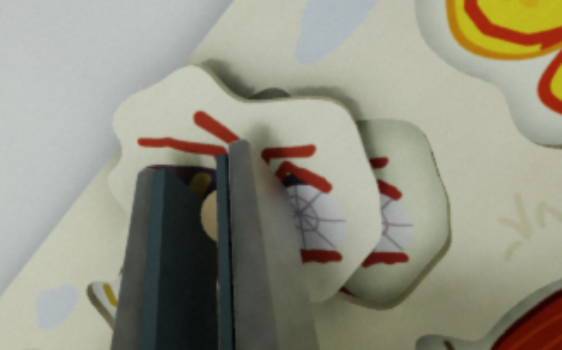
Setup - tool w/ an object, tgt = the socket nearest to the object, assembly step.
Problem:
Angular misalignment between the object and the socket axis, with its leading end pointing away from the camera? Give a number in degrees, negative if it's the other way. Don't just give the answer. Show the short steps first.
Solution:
If it were straight, the object would be seen about 24° from end-on
It's seen about 28° from end-on
Its back end leans 28 - 24 = 4° further from the camera, so its leading end points nearer to the camera
Final answer: -4
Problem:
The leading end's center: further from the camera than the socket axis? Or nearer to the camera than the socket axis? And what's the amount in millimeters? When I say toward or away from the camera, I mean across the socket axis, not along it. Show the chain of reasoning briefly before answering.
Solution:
Leading end at [229, 195], socket at [301, 212]
Gap along the axis ≈ 8.9 mm
Pushed straight in, it lands at [237, 183]
Its miss has a component of 4.1 px nearer to the camera
Scale that way ≈ 3.68 px/mm
Offset = 4.1 / 3.68 = 1.1 mm
Final answer: nearer, 1.1 mm
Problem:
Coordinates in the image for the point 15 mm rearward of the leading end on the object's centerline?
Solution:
[211, 223]
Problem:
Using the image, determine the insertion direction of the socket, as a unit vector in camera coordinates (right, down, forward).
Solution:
[0.31, -0.25, 0.92]
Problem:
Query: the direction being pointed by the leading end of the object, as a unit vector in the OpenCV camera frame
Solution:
[0.35, -0.31, 0.89]
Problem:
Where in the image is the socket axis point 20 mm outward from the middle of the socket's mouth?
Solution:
[295, 248]
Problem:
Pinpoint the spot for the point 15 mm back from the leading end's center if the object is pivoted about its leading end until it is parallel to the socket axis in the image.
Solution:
[214, 220]
